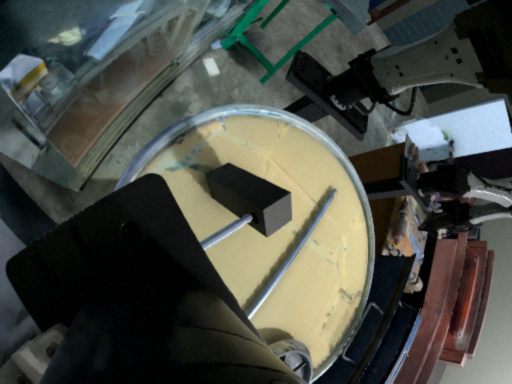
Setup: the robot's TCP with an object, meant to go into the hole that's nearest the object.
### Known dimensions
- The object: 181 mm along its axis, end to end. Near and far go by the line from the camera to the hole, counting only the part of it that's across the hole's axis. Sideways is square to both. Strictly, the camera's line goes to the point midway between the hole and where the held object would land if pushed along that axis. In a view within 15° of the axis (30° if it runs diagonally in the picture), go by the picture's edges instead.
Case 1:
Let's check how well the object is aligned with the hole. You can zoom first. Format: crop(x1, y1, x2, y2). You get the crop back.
crop(170, 170, 270, 270)
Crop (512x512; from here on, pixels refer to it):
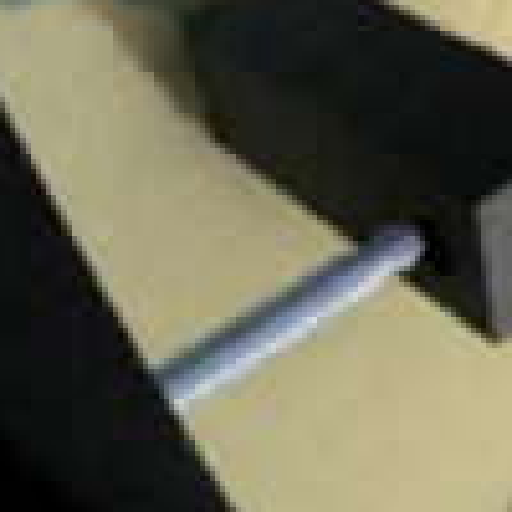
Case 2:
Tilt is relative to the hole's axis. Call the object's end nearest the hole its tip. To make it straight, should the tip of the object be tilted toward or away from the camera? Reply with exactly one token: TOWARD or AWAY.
AWAY
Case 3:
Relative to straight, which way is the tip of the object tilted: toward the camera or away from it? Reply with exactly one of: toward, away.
toward
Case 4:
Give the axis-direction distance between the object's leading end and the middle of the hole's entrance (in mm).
3.1 mm
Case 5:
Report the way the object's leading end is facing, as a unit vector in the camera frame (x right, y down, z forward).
[0.79, -0.47, 0.39]
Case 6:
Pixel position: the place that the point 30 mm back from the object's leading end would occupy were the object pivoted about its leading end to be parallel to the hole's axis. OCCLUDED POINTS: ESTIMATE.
[249, 339]
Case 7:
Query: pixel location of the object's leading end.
[413, 237]
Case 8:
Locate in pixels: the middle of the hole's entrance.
[430, 244]
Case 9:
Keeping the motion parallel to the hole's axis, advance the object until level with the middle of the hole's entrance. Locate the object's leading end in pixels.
[429, 227]
